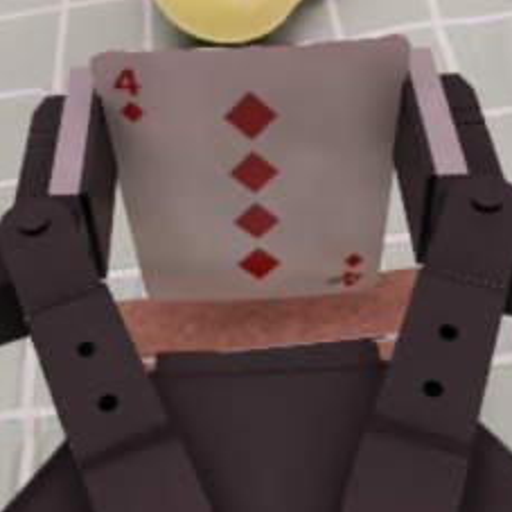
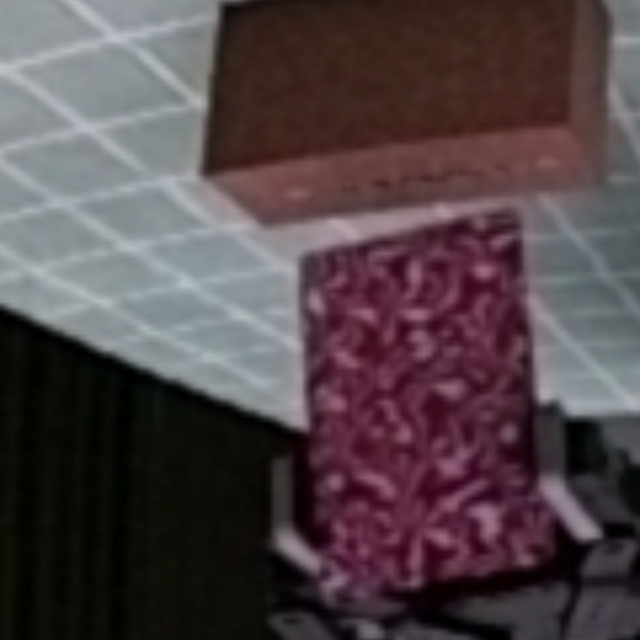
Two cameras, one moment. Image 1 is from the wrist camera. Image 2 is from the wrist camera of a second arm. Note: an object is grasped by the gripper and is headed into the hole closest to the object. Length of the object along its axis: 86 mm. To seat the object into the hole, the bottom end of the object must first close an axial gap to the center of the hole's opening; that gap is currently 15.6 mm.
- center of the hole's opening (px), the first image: x=271, y=352
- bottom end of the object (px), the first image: x=262, y=296
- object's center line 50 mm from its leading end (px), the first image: x=255, y=172
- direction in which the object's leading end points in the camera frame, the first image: [0.07, 0.61, 0.79]
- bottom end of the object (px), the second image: x=406, y=228
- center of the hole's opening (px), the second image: x=419, y=179
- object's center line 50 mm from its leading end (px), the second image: x=422, y=427
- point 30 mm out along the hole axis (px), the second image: x=412, y=293
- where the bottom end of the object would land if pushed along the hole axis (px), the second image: x=410, y=168
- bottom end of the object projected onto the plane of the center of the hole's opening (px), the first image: x=270, y=326

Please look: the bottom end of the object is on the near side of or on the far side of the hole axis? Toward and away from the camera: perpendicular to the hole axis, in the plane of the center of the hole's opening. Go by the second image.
near side

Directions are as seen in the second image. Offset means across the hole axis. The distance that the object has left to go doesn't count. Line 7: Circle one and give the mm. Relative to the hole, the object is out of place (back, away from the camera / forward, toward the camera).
Forward, toward the camera, 6.9 mm

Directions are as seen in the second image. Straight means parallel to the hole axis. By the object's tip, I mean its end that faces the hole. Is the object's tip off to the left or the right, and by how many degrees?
The left, 7°

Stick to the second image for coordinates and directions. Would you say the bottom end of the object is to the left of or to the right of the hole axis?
left

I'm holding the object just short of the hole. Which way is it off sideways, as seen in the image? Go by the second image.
Left.

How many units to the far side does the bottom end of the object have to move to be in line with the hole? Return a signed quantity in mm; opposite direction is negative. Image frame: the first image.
-7.1

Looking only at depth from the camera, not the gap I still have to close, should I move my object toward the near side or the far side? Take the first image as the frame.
Toward the near side.

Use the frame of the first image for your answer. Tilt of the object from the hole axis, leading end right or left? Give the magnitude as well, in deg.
left, 6°

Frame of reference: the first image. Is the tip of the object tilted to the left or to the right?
The tip is tilted to the left.
